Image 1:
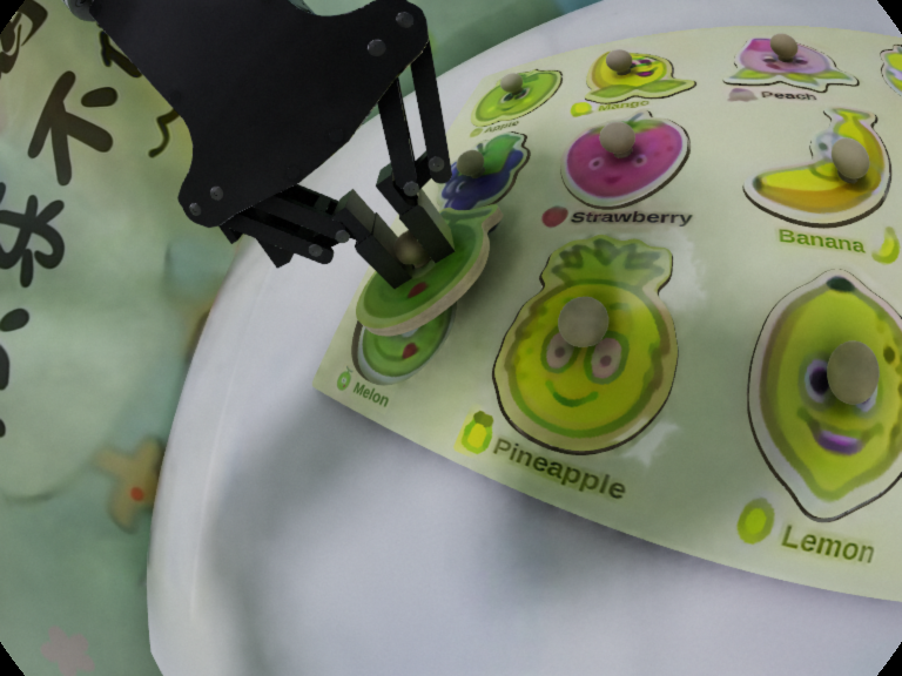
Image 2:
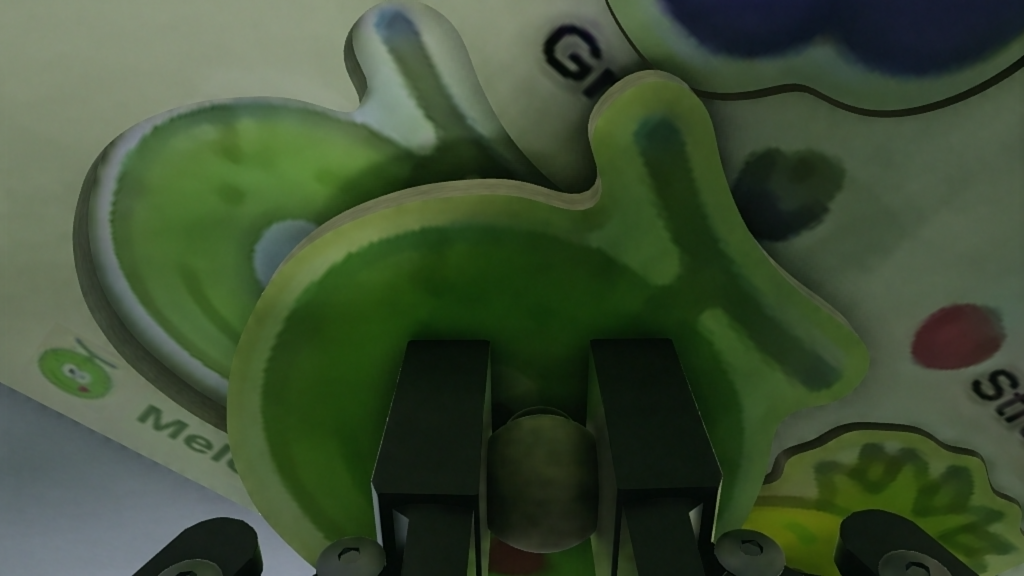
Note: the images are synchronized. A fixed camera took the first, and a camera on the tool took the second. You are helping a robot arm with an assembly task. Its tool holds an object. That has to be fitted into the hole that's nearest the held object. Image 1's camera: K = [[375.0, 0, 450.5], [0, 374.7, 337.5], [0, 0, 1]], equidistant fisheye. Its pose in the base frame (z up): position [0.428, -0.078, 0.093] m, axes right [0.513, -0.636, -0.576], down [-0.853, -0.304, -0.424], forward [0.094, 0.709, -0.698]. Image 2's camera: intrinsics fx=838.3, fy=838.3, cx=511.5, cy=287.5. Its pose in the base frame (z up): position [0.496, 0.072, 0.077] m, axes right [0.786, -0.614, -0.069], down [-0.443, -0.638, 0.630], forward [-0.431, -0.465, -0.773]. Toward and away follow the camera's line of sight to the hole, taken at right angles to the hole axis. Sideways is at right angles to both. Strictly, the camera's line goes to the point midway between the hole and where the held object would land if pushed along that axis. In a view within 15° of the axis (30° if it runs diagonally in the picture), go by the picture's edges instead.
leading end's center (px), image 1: [430, 263]
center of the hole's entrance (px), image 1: [404, 306]
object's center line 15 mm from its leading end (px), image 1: [404, 232]
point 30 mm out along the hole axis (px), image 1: [348, 265]
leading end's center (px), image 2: [541, 383]
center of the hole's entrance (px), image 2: [349, 285]
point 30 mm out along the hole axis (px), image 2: [268, 517]
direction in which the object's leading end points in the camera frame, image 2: [0.00, -0.45, 0.89]
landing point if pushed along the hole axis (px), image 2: [545, 308]
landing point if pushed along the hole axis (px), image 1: [449, 280]

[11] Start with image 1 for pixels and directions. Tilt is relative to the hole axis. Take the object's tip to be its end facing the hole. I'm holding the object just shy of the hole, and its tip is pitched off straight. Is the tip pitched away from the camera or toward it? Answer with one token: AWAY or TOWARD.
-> TOWARD

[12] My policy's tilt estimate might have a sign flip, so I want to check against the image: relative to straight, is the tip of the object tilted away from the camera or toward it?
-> The tip is tilted toward the camera.

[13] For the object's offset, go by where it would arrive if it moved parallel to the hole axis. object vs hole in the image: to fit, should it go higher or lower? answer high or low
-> low

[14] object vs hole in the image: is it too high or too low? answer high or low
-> high

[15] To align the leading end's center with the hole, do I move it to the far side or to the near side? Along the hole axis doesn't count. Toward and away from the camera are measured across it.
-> far side

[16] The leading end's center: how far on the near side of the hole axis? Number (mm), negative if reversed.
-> 11.4

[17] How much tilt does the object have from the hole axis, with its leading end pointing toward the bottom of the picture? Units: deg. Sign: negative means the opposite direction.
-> 9

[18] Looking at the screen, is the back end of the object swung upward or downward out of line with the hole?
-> upward
